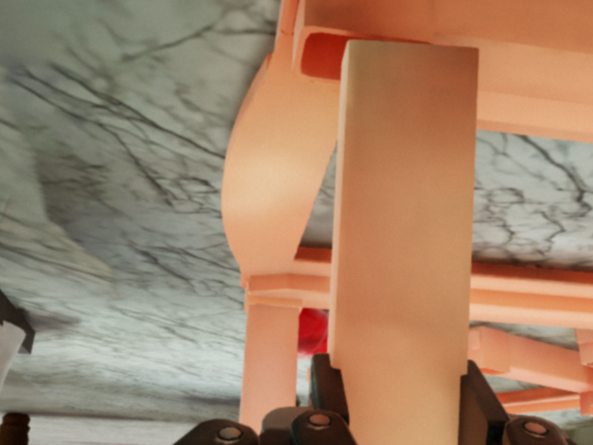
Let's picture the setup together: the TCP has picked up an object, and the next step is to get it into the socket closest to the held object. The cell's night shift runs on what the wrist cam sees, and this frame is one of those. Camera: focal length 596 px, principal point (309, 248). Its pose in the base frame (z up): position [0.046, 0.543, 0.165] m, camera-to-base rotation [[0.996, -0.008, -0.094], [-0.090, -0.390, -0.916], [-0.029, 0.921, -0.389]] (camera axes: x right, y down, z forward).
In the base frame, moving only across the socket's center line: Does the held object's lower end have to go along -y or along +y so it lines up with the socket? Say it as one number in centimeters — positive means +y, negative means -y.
-1.10

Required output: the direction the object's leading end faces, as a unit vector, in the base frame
[0.06, 0.33, -0.94]

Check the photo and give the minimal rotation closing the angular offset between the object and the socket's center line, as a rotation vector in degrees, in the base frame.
[-19, 3, 0]

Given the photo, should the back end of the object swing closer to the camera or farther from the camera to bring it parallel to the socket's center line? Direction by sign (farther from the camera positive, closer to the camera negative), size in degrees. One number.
-19

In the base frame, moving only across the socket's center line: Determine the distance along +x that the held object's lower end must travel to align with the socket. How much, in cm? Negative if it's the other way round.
-1.32

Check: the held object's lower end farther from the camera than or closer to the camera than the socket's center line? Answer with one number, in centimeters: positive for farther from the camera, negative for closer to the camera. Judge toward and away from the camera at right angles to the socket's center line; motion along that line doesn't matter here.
-1.05

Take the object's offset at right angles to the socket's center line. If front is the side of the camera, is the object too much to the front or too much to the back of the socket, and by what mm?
Too much to the front, 10.5 mm.

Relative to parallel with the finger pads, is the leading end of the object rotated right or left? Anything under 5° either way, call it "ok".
ok

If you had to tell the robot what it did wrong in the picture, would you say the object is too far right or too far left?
I'd say it's too far right.

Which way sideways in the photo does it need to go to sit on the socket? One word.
left

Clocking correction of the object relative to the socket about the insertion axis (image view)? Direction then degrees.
CW 6 deg

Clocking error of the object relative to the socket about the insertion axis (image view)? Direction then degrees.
CCW 6 deg

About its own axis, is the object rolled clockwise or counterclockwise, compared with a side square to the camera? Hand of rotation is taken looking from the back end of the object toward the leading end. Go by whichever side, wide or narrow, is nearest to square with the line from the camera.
clockwise
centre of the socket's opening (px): (361, 61)
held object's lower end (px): (407, 57)
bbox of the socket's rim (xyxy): [297, 29, 429, 89]
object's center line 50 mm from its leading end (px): (399, 232)
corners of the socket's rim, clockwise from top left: (307, 29), (429, 46), (408, 89), (297, 75)
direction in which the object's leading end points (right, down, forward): [0.05, -1.00, 0.06]
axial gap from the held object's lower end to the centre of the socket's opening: 0.84 cm
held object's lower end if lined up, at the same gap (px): (361, 83)
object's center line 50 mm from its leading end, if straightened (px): (414, 215)
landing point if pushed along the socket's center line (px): (406, 34)
